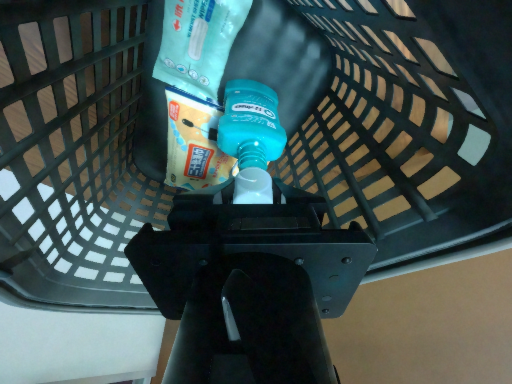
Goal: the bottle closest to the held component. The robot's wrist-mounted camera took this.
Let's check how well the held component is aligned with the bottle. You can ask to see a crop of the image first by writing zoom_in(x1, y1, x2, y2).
zoom_in(210, 130, 310, 230)
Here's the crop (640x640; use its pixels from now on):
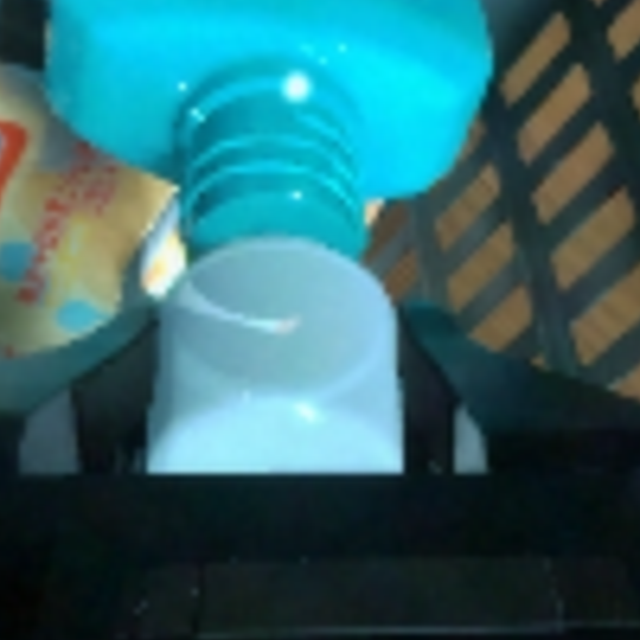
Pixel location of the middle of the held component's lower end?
(274, 314)
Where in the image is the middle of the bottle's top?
(272, 265)
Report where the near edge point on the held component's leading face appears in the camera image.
(273, 235)
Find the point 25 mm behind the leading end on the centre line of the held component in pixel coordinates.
(274, 448)
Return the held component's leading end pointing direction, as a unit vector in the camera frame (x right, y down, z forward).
[-0.01, -0.75, 0.66]
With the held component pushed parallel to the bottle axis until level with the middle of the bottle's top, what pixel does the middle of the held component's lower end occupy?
(274, 277)
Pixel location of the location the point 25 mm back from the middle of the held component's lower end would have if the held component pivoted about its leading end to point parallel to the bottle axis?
(278, 452)
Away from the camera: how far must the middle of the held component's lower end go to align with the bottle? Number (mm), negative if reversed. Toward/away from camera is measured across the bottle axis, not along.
-2.5
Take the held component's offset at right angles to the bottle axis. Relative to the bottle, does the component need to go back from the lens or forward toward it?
Forward toward the lens, 2.5 mm.
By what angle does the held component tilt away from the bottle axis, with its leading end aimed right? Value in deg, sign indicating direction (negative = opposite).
1
